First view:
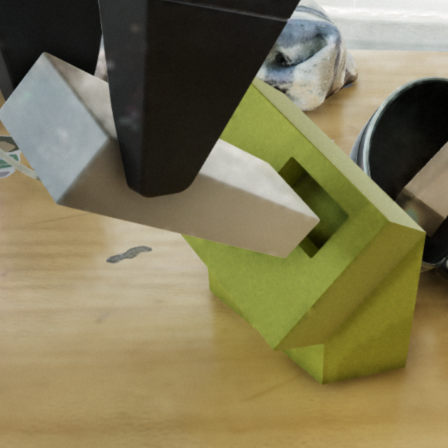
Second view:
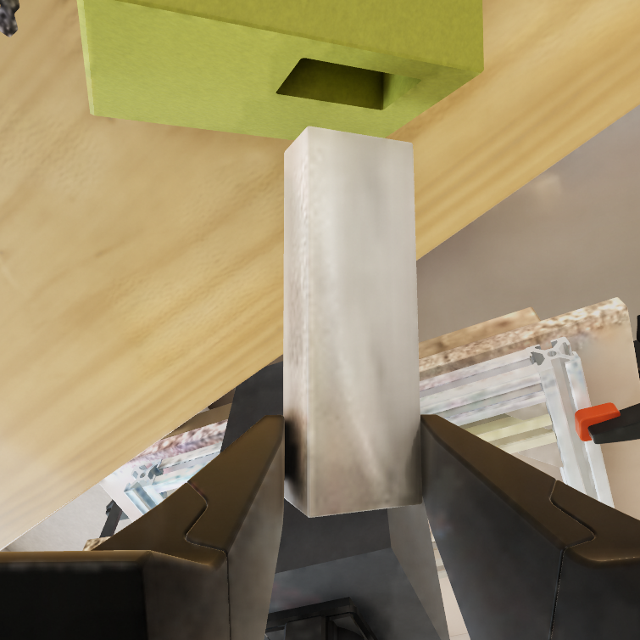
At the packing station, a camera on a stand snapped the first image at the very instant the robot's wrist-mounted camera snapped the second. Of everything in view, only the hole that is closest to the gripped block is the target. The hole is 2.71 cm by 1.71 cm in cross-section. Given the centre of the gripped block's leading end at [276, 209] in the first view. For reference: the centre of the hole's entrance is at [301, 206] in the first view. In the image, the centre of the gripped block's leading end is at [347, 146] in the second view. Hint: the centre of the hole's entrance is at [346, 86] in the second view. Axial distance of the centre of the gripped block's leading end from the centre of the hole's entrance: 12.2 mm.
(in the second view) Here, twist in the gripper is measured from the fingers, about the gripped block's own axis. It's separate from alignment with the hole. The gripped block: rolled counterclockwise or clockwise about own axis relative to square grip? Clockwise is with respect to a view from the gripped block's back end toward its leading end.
Clockwise
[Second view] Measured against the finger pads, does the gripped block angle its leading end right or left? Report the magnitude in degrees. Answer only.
0 deg
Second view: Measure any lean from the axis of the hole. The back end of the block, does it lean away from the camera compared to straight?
No
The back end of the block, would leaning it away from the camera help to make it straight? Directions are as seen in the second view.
Yes
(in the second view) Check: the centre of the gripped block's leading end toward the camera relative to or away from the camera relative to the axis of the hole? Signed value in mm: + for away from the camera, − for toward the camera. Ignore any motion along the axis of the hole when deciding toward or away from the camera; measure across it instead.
2.6
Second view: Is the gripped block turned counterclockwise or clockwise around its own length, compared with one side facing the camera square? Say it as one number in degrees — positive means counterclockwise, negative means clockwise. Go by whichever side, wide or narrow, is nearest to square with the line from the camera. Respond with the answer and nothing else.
-25
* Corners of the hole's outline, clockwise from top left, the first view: [291, 155], [349, 215], [311, 259], [256, 198]
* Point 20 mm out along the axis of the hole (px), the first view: [264, 196]
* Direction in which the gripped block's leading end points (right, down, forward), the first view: [0.41, 0.14, 0.90]
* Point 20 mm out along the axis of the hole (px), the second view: [347, 178]
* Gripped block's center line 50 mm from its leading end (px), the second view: [349, 378]
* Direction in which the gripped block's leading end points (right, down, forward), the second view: [0.00, -0.99, 0.12]
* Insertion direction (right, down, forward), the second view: [0.00, -1.00, 0.05]
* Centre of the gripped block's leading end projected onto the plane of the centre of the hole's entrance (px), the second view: [347, 92]
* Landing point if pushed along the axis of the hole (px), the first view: [298, 215]
